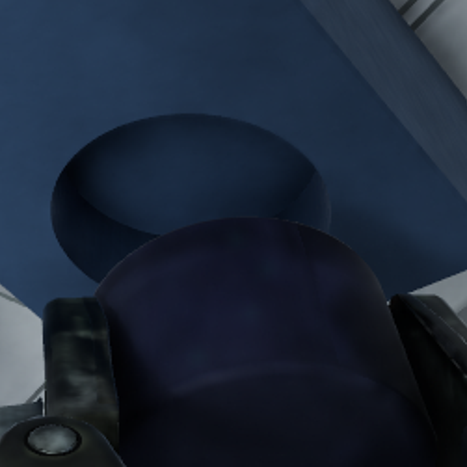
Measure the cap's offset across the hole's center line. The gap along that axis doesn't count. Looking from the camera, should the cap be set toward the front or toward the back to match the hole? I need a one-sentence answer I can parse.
It should be set toward the back.
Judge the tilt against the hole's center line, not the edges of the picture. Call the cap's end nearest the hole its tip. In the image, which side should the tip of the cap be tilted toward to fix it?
Right
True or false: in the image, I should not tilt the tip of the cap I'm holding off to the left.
True
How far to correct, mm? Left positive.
6 mm
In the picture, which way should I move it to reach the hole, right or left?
left
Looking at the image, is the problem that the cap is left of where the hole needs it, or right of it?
It's right of it.
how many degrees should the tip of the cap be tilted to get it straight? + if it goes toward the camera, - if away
+5°
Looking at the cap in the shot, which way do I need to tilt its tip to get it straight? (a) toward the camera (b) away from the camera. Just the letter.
a
